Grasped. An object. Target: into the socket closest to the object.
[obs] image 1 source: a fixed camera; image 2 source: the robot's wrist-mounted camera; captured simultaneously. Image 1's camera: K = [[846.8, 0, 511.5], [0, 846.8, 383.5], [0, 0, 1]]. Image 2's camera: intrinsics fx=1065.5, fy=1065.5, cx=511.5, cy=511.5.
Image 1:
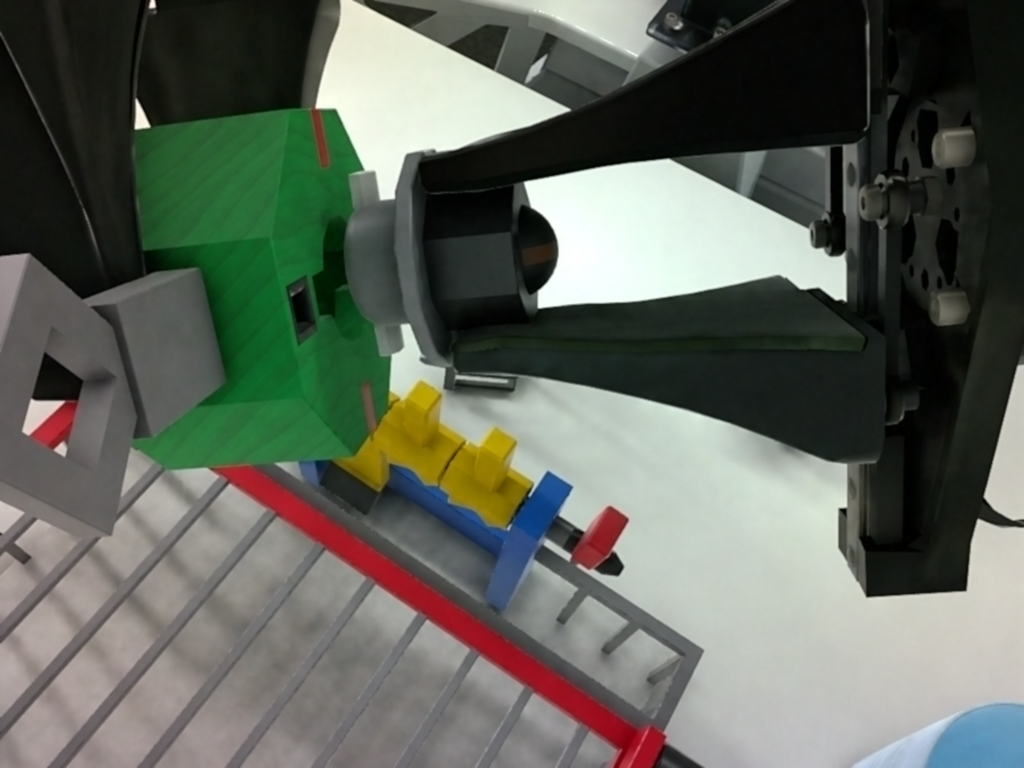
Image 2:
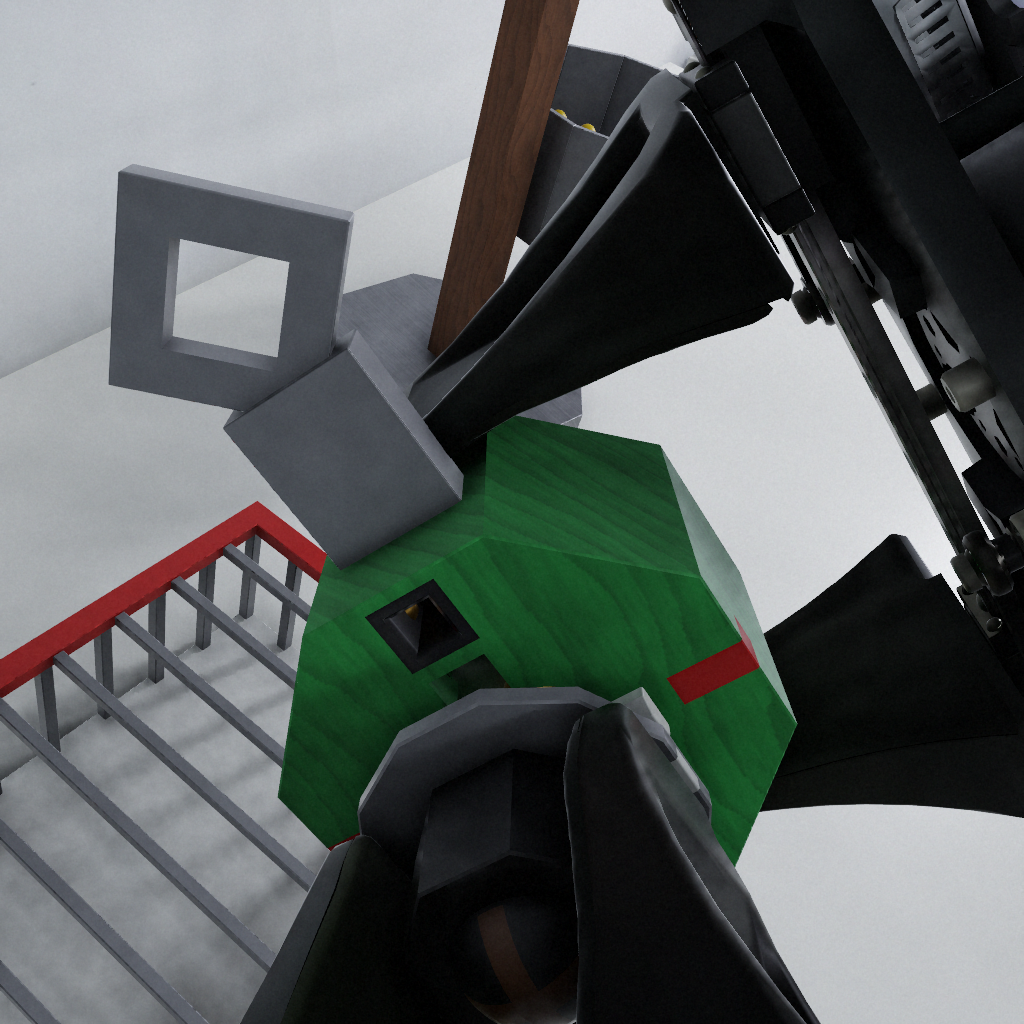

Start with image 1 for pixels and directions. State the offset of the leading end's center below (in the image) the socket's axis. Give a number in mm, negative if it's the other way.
-2

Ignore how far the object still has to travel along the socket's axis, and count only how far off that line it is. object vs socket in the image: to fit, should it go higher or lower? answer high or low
low

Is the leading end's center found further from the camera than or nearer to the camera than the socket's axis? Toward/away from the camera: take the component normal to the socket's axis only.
nearer

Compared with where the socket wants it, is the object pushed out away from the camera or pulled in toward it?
Pulled in

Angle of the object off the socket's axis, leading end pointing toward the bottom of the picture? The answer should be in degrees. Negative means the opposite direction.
0

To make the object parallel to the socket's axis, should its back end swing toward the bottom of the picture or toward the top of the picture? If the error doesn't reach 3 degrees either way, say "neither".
neither

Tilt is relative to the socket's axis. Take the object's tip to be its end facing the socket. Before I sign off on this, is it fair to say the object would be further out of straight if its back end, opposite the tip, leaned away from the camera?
No
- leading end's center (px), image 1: [364, 265]
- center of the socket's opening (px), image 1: [345, 279]
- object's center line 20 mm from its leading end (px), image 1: [464, 256]
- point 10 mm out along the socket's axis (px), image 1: [393, 274]
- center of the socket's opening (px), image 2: [532, 761]
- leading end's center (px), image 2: [535, 760]
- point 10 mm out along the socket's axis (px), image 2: [534, 814]
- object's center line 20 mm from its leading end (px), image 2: [534, 873]
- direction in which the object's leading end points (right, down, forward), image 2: [0.03, -0.42, 0.91]
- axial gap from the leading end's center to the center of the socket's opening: 6 mm
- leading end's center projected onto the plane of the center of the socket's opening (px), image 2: [534, 730]
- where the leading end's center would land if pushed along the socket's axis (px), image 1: [336, 268]

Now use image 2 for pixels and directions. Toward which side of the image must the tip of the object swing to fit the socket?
Left

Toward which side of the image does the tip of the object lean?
Right

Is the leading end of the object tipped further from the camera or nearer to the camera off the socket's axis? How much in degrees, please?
further, 3 degrees
